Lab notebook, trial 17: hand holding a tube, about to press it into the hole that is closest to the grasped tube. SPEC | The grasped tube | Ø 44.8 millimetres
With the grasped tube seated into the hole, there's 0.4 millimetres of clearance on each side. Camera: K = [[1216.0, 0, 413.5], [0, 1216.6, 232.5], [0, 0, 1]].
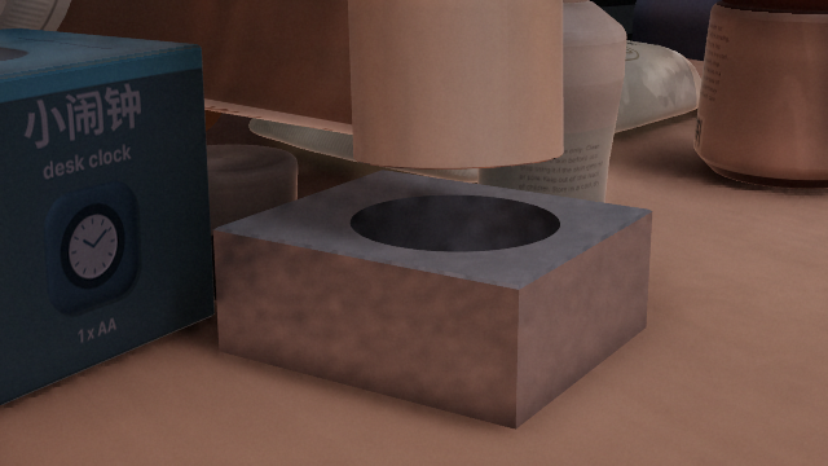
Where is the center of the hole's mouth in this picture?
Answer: (454, 221)

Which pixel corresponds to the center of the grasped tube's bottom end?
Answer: (458, 155)

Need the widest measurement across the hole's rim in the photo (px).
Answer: 209 px

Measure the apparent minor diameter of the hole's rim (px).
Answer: 57 px

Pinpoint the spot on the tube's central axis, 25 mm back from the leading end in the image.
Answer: (455, 37)

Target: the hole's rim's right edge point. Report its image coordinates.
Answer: (559, 221)

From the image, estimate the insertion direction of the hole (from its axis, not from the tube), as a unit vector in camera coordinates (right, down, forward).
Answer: [0.00, 0.96, 0.28]

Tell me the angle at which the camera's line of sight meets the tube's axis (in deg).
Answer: 82.9°

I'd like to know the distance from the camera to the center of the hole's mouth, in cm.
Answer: 26.6 cm

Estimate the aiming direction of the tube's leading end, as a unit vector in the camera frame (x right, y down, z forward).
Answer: [0.03, 0.98, 0.19]

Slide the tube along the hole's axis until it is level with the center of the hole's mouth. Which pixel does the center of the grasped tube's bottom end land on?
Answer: (457, 221)

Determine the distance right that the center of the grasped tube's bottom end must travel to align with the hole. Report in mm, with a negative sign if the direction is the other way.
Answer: -0.6

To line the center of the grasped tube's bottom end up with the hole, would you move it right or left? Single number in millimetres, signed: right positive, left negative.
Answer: -0.6

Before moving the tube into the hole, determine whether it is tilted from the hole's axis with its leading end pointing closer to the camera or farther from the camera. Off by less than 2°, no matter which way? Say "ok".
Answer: Closer

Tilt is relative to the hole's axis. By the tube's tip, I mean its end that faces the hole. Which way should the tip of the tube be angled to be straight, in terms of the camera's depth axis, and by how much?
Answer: Away from the camera, 5.4°
